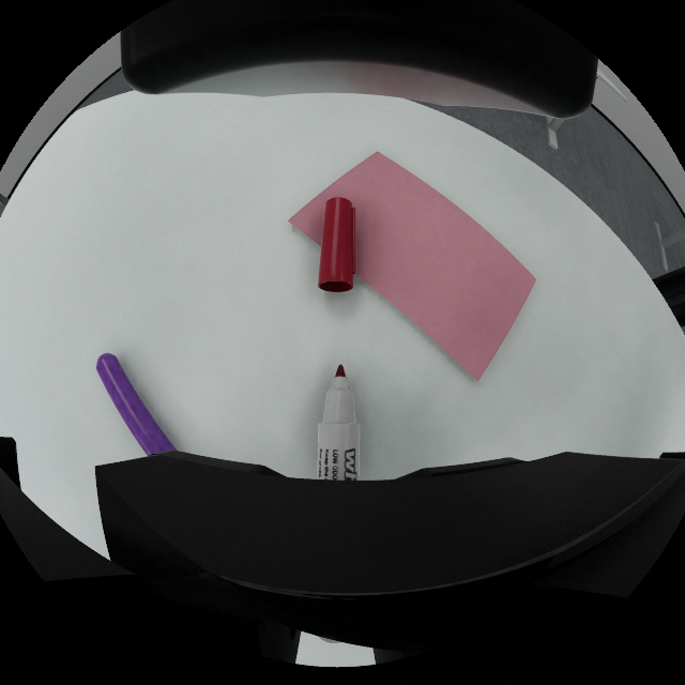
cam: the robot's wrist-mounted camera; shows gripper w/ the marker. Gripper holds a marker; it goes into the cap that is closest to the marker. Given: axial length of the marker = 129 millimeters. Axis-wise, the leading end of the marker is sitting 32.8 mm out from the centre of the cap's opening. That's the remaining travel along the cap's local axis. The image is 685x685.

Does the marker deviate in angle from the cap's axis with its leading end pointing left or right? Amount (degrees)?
0 degrees
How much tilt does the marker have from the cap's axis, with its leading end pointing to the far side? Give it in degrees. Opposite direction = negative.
13
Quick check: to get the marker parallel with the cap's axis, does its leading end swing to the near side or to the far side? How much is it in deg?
near side, 13 degrees
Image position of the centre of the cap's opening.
(335, 286)
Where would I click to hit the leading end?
(340, 363)
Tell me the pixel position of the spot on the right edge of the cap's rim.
(351, 287)
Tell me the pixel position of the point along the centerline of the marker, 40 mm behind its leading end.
(338, 461)
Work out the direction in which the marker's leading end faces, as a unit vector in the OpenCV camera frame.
[0.02, -0.93, 0.36]
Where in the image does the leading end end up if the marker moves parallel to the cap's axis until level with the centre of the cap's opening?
(342, 288)
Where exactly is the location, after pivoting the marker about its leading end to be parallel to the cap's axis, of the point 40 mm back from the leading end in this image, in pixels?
(338, 457)
